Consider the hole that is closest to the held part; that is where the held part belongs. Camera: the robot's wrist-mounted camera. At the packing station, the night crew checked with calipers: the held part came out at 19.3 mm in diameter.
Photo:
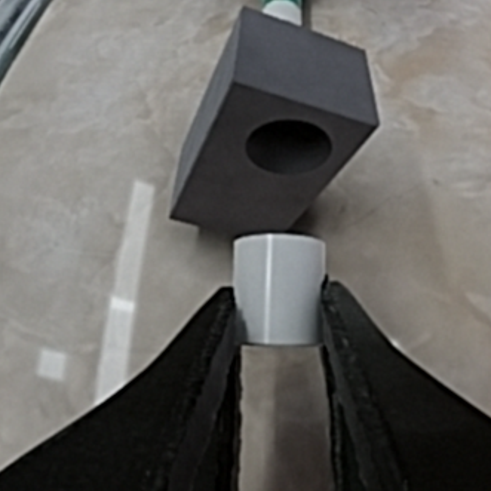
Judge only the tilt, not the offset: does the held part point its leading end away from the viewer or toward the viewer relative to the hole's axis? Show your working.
If it were straight, the held part would be seen about 63° from end-on
It's seen about 78° from end-on
Its back end leans 78 - 63 = 15° away from the viewer, so its leading end points toward the viewer
=> toward
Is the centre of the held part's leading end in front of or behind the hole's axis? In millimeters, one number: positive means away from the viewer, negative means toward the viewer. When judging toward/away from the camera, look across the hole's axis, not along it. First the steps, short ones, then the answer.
Leading end at (279, 245), hole at (288, 149)
Gap along the axis ≈ 23.5 mm
Pushed straight in, it lands at (280, 159)
Its miss has a component of 10.6 px away from the viewer
Scale that way ≈ 2.55 px/mm
Offset = 10.6 / 2.55 = 4.2 mm
=> +4.2
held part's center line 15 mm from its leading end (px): (278, 313)
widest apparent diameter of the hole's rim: 87 px
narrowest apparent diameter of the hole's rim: 55 px
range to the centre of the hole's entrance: 10.8 cm
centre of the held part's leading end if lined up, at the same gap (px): (288, 236)
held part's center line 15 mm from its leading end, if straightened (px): (278, 310)
